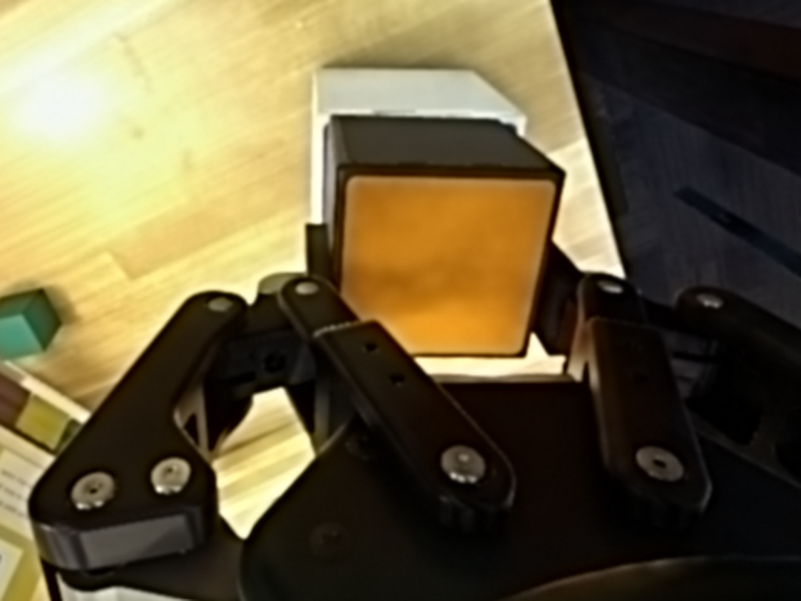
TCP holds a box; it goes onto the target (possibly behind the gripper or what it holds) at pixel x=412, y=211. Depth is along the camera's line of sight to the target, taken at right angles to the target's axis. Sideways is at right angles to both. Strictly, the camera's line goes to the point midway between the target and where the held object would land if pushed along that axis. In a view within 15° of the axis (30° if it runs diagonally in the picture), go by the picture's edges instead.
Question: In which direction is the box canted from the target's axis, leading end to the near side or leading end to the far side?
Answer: Far side
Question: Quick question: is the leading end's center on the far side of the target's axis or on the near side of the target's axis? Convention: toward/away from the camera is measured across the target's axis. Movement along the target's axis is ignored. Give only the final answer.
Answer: Near side
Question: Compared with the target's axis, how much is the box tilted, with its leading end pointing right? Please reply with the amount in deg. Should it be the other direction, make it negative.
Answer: -1
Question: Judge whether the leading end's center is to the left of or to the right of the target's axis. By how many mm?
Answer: 0 mm
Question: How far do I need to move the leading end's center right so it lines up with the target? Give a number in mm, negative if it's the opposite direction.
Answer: 0
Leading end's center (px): (406, 194)
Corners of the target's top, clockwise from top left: (315, 112), (529, 114), (495, 294), (312, 293)
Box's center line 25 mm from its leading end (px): (419, 224)
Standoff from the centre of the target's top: 10 mm
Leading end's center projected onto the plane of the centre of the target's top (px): (402, 183)
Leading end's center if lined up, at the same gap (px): (417, 223)
